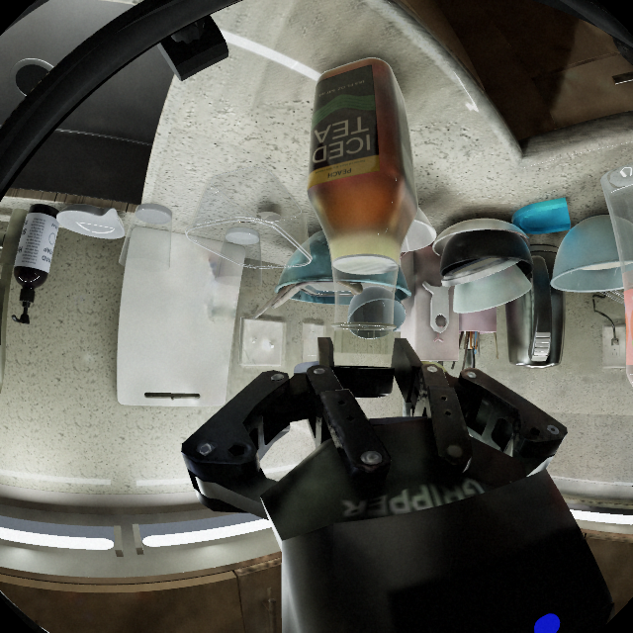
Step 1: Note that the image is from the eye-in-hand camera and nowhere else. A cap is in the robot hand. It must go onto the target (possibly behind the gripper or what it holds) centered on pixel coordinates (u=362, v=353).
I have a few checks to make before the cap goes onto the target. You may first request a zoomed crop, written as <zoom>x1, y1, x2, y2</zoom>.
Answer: <zoom>310, 320, 420, 430</zoom>
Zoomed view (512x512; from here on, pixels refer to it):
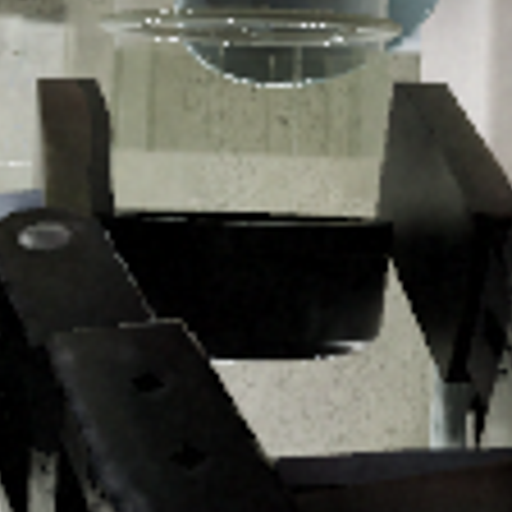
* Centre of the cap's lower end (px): (238, 216)
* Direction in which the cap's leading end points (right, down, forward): [0.05, -0.99, 0.13]
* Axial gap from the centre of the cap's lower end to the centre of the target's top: 0.8 cm
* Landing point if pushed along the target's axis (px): (241, 153)

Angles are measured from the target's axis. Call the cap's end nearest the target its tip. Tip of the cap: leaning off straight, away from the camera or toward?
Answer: Away

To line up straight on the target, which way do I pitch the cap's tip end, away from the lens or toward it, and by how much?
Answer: Toward the lens, 2°

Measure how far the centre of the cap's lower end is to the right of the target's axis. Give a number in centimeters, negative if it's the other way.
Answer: 0.0
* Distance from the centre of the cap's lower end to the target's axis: 0.2 cm
